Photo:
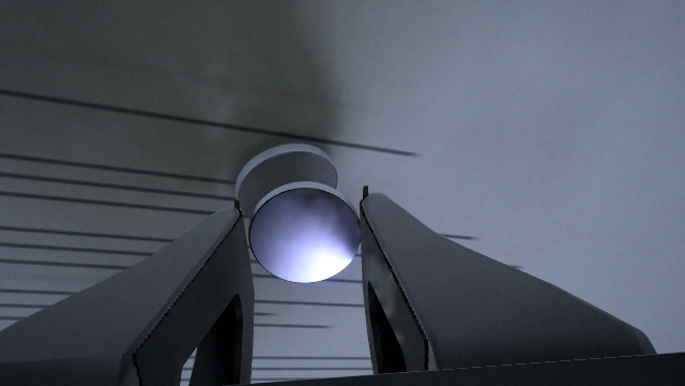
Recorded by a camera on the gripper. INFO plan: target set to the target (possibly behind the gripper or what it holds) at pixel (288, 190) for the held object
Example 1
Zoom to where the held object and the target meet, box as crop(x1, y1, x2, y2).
crop(180, 50, 420, 290)
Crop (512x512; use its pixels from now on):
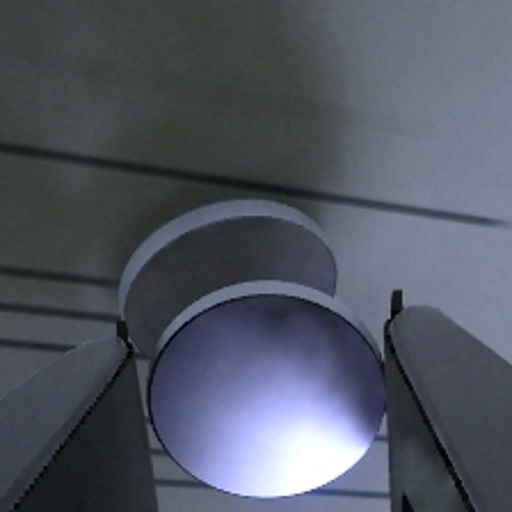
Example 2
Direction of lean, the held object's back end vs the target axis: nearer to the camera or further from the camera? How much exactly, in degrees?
Nearer, 20 degrees
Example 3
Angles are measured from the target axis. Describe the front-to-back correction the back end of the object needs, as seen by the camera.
Leaning away from the camera
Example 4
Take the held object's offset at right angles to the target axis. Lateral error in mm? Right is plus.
1 mm
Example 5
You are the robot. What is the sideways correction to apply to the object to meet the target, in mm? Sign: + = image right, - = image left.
-1 mm
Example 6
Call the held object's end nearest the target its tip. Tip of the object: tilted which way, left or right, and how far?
9° to the right
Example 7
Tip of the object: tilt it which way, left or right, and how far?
9° to the left
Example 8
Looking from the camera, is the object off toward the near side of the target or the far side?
Near side
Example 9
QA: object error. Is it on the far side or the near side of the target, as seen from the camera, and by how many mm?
Near side, 2 mm
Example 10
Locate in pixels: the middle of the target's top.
(232, 299)
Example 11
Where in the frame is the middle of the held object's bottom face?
(266, 380)
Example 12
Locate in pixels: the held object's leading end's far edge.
(292, 476)
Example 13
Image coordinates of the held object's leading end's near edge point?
(239, 278)
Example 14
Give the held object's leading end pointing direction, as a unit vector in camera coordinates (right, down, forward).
[-0.06, -0.47, 0.88]
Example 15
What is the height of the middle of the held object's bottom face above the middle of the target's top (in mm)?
12 mm
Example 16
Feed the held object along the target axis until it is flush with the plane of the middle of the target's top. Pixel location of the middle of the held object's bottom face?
(233, 280)
